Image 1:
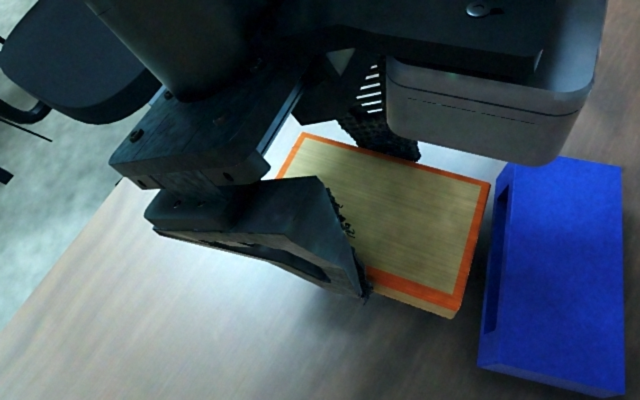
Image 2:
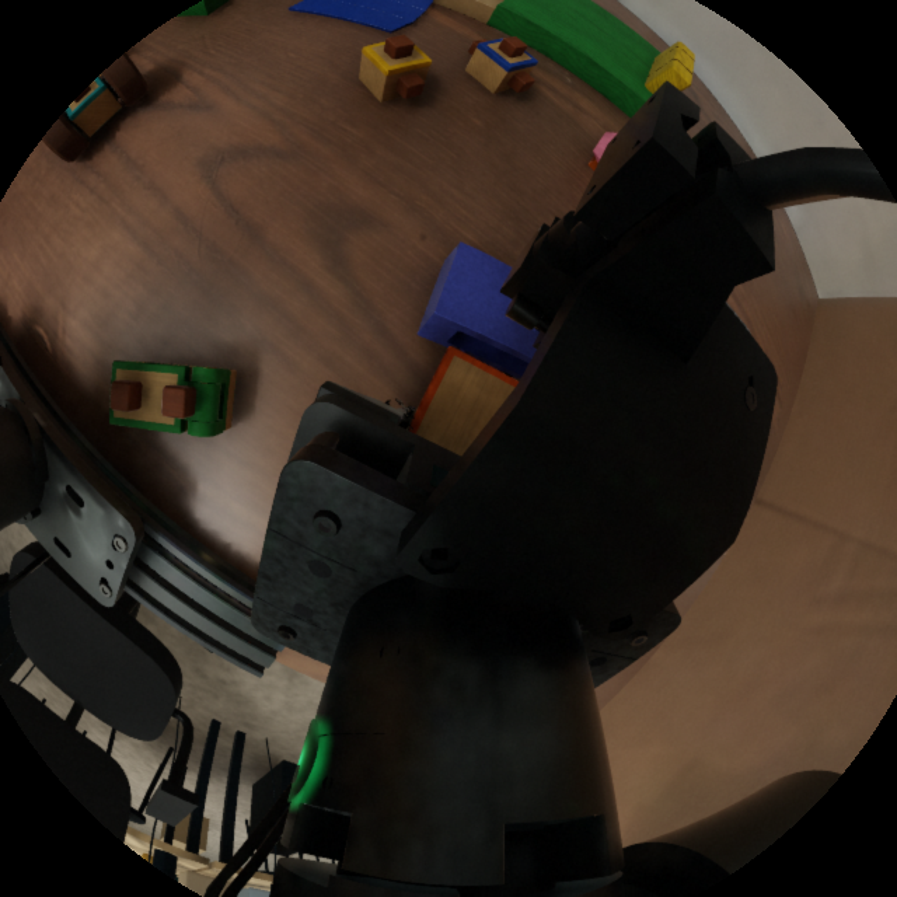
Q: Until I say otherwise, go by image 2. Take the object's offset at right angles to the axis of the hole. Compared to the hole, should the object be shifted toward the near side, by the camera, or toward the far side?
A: Toward the far side, 2.3 mm.
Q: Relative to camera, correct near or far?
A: Far
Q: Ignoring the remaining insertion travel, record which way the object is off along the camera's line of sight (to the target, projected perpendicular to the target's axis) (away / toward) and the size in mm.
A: Toward, 2.3 mm
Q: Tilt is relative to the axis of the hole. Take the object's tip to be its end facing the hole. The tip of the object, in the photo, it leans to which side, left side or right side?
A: right
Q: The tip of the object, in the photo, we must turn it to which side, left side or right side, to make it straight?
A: left
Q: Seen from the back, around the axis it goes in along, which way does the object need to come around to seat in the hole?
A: Clockwise
